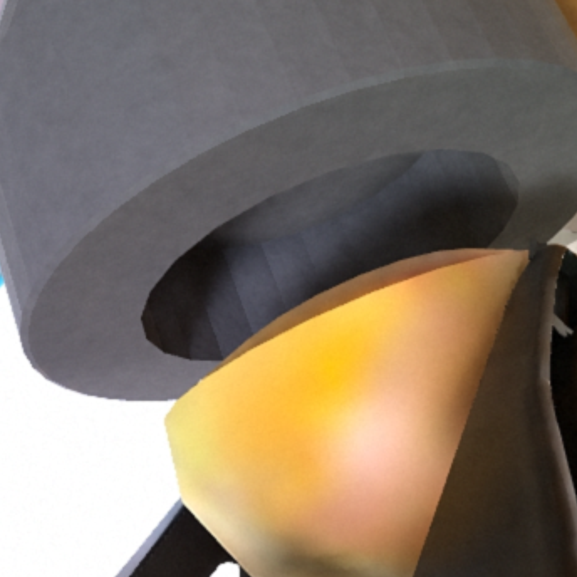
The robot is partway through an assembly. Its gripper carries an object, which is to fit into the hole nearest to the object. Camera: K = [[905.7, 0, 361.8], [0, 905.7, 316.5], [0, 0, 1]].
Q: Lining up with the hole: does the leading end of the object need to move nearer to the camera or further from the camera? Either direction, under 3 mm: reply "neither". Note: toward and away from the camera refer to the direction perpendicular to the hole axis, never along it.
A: further
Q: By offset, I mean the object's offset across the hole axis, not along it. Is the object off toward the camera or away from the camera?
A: toward the camera
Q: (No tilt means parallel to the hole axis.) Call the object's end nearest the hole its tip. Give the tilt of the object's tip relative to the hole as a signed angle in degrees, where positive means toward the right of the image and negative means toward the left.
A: -2.1°
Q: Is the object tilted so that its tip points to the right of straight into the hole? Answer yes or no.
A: no
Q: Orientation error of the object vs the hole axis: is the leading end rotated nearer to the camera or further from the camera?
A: nearer
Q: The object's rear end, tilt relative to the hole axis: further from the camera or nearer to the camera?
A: further
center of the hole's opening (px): [337, 270]
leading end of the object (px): [353, 328]
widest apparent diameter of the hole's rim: 404 px
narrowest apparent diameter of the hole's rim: 156 px
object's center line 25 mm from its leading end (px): [422, 479]
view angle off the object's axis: 75.1°
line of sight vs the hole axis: 67.8°
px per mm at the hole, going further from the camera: 2.3
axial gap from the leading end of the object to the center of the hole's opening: 13.8 mm
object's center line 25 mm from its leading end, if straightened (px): [416, 480]
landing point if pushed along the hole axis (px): [321, 250]
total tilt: 4.1°
